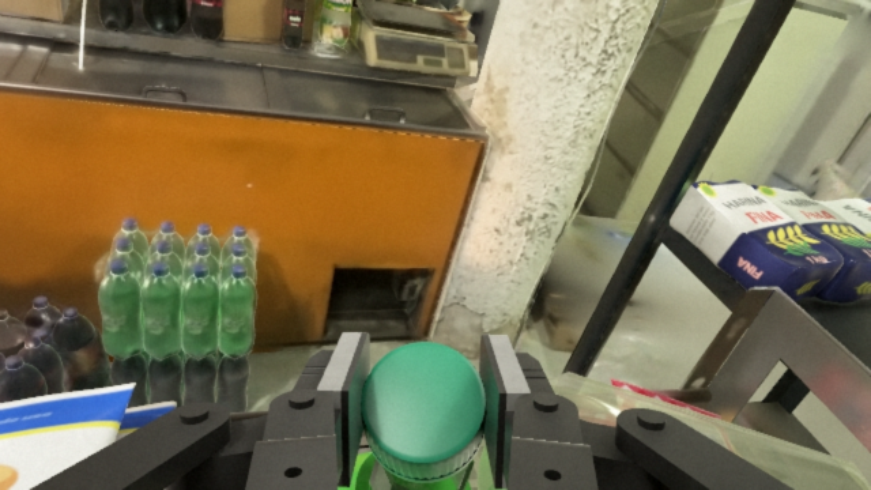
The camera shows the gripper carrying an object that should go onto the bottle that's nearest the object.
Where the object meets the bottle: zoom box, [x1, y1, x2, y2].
[320, 290, 520, 490]
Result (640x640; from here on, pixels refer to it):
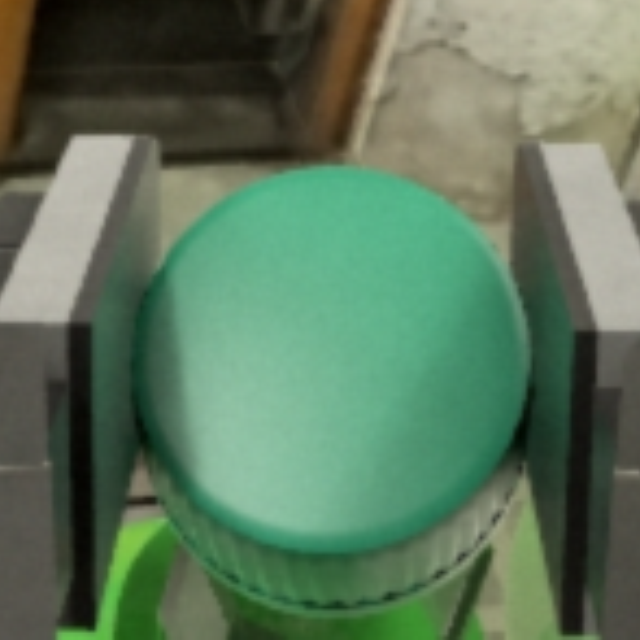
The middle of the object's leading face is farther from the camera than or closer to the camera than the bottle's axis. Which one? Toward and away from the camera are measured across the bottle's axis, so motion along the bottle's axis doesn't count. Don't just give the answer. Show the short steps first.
Lower end at (336, 415), bottle at (342, 535)
Gap along the axis ≈ 8.1 mm
Pushed straight on, it lands at (315, 478)
Its miss has a component of 43.3 px farther from the camera
Scale that way ≈ 9.87 px/mm
Offset = 43.3 / 9.87 = 4.4 mm
So: Farther
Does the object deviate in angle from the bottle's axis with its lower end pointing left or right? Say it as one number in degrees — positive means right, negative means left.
7
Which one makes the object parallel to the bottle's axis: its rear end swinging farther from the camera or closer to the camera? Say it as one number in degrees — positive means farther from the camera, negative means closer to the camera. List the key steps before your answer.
Lower end at (336, 415)
10 mm back along its center line: (333, 373)
If it were straight, that would be at (363, 332)
The difference has a component of 40.4 px closer to the camera
At about 9.59 px/mm, that's 40.4 / 9.59 = 4.2 mm
Its rear end leans asin(4.2 / 10) = 25° that way, so its lower end points farther from the camera
So: 25
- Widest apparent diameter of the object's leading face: 386 px
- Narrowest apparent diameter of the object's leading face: 379 px
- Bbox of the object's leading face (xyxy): [144, 236, 526, 617]
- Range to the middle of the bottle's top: 16.0 cm
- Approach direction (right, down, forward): [-0.23, 0.82, 0.53]
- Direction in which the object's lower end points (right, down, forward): [0.01, 0.57, 0.82]
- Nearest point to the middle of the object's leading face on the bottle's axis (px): (364, 471)
